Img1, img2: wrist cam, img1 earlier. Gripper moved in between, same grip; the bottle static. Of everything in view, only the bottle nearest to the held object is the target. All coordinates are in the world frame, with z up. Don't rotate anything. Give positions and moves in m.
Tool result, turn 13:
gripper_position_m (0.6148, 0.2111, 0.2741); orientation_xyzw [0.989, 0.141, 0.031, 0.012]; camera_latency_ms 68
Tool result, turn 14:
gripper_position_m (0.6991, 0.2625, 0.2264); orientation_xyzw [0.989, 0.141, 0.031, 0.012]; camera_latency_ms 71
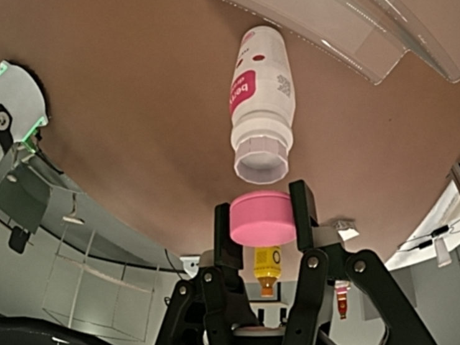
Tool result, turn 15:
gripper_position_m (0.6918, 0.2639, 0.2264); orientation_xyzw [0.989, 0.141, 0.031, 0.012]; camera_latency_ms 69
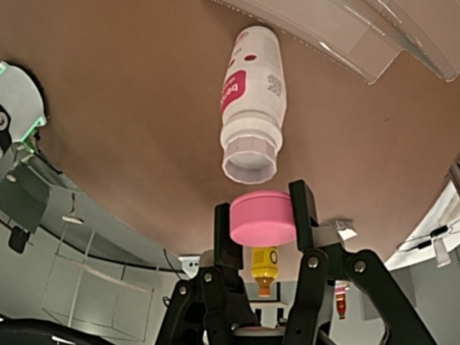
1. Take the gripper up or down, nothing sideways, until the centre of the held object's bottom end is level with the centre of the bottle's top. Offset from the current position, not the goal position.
(0.0000, 0.0000, -0.0229)
